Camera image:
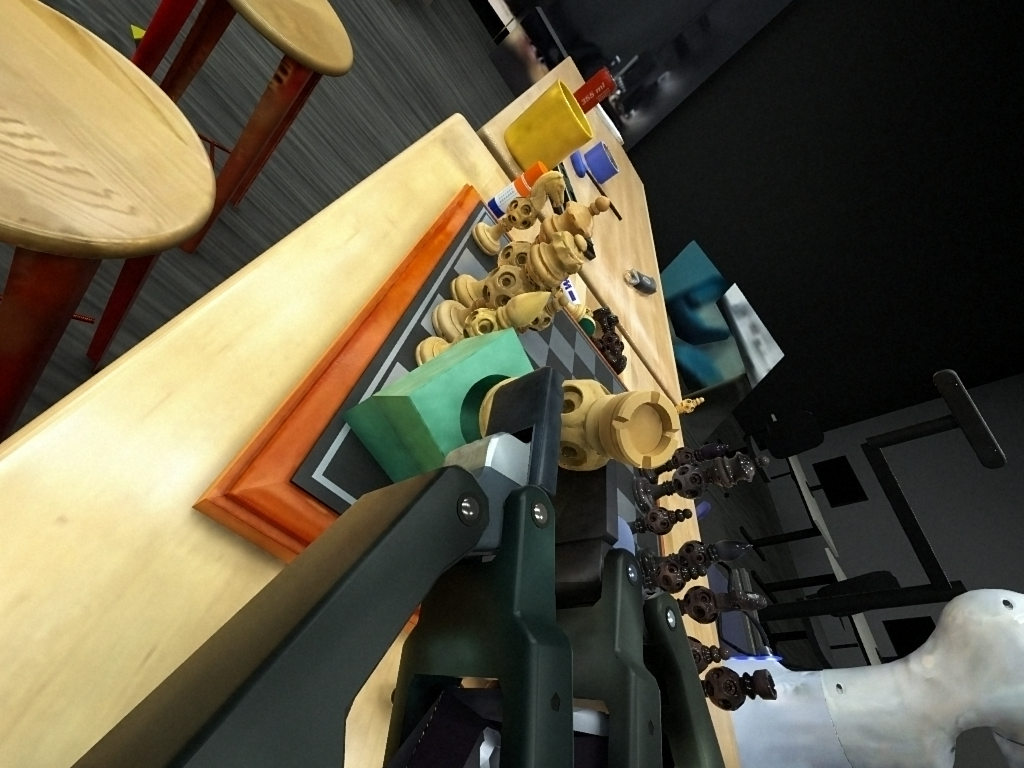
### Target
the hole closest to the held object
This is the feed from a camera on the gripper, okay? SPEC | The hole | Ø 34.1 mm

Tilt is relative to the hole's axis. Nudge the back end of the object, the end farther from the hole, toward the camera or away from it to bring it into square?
Away from it

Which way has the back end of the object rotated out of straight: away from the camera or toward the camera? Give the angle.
Toward the camera, 11°

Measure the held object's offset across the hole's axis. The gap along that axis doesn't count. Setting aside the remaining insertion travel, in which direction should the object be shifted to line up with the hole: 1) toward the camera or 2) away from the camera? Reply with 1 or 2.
2

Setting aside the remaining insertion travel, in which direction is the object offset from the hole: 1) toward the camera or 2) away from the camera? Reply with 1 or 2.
1

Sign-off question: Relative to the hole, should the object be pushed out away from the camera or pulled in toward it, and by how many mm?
Out away from the camera, 0.9 mm
